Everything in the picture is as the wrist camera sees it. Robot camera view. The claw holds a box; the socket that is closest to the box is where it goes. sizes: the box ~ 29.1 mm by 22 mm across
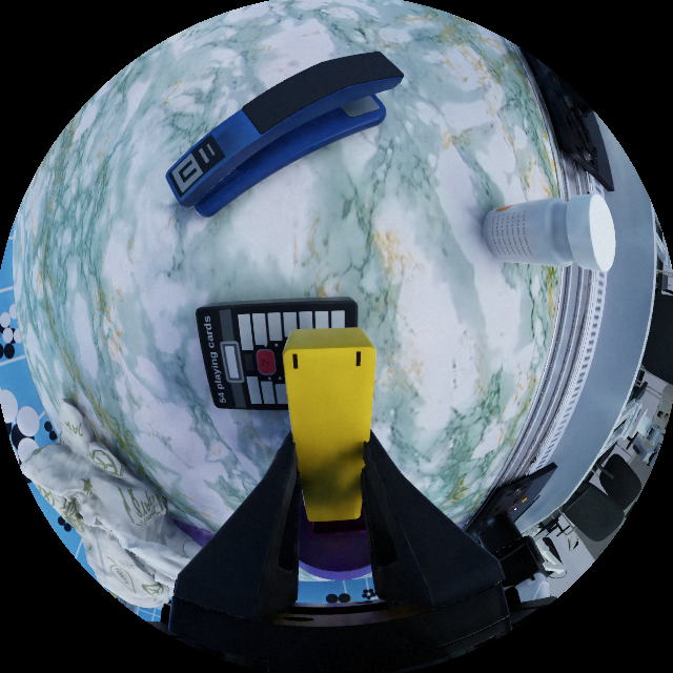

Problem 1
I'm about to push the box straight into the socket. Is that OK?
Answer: No. Move the box 3.7 mm right and 2.9 mm to the near side. Then push it straight in.
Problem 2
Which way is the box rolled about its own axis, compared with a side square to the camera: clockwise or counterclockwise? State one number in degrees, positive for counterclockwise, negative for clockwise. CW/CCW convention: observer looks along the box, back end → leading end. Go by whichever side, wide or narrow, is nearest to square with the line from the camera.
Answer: 3
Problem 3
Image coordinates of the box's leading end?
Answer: [332, 506]
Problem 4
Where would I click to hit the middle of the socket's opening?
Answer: [339, 514]
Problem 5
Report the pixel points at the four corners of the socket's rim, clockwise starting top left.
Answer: [312, 500], [363, 496], [369, 529], [312, 533]
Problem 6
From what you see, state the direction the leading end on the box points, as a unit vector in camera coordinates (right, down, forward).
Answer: [0.01, 0.95, 0.31]
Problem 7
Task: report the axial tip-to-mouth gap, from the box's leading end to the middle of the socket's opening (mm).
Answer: 6.1 mm
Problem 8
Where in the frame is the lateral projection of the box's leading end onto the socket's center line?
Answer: [339, 510]
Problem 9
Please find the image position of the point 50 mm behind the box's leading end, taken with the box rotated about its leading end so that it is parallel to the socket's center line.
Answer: [330, 449]
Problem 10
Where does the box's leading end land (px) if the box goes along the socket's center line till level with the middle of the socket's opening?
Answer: [333, 511]
